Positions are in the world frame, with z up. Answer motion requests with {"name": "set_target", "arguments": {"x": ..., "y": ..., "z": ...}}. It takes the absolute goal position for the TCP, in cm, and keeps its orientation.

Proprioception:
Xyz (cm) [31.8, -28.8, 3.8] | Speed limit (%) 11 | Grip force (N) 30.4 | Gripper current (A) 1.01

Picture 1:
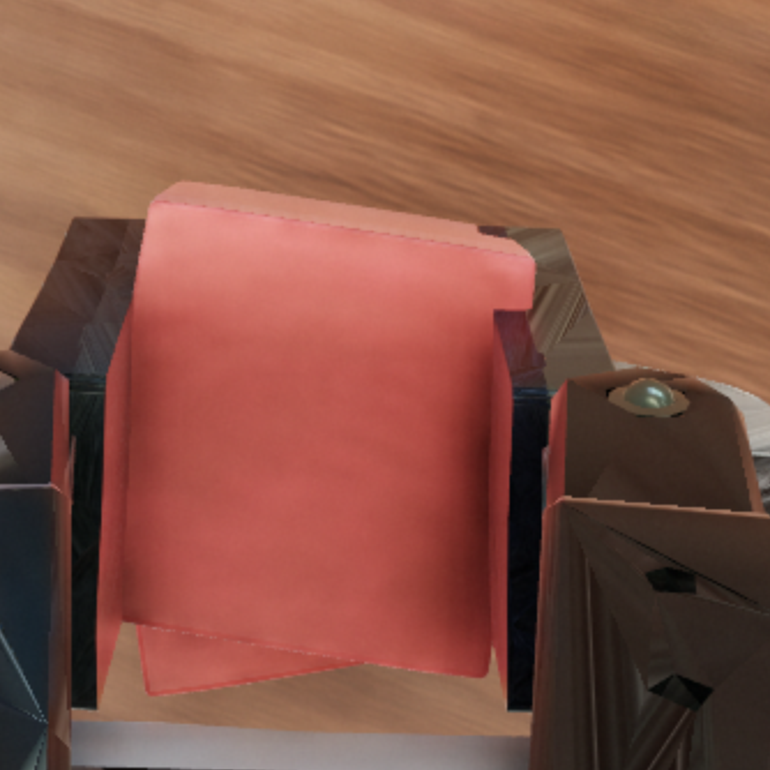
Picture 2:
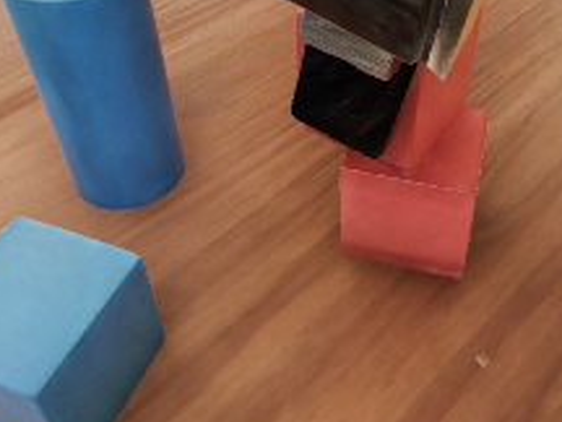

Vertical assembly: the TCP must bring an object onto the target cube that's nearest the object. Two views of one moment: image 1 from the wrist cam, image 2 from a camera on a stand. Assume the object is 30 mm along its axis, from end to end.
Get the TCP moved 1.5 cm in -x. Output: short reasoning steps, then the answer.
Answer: Now at [31.8, -28.8, 3.8]
Move by [-1.5, 0.0, 0.0]
x: 31.8 - 1.5 = 30.3
y: -28.8 + 0.0 = -28.8
z: 3.8 + 0.0 = 3.8
Answer: {"name": "set_target", "arguments": {"x": 30.3, "y": -28.8, "z": 3.8}}

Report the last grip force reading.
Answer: 30.4 N
